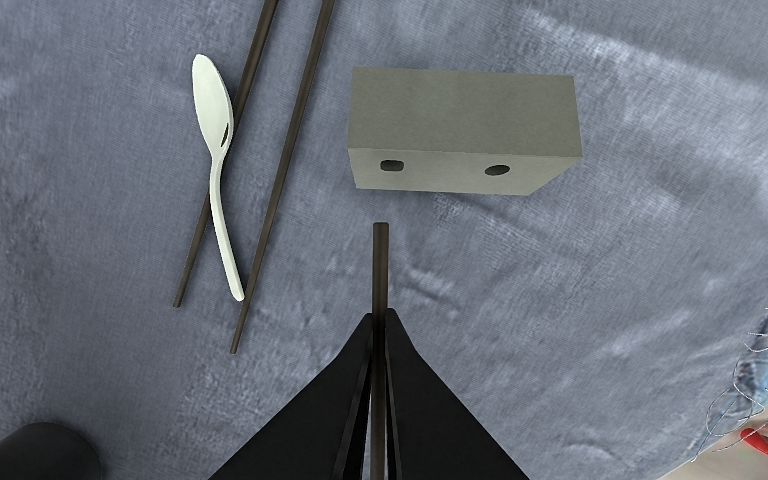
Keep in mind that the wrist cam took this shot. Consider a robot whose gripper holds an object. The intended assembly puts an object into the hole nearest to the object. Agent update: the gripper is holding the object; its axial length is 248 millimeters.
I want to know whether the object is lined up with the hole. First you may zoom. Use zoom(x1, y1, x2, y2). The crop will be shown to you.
zoom(270, 120, 480, 330)
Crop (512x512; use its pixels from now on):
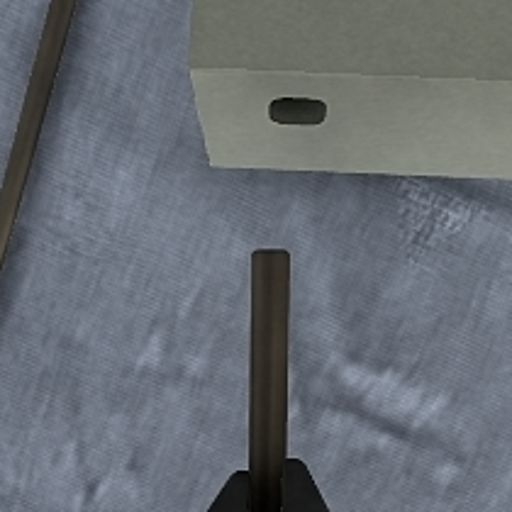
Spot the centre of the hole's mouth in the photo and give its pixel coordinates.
(297, 112)
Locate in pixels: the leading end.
(270, 249)
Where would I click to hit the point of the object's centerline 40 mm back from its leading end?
(266, 495)
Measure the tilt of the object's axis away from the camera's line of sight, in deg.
89.5°
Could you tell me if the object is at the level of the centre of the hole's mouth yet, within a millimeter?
no
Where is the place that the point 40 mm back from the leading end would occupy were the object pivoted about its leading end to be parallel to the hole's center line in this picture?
(258, 511)
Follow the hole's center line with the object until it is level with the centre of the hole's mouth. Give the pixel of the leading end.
(277, 103)
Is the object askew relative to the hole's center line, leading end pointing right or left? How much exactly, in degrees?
left, 1.5°
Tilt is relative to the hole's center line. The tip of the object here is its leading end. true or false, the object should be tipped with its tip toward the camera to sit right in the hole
false
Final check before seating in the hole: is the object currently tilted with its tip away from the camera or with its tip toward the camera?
It is tilted with its tip 15.0° toward the camera.
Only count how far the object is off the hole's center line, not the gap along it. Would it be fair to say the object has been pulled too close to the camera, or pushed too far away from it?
pulled
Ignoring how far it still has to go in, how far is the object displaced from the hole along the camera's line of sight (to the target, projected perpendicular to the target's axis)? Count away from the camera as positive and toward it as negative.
-3 mm
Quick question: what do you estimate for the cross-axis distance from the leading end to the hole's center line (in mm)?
5 mm
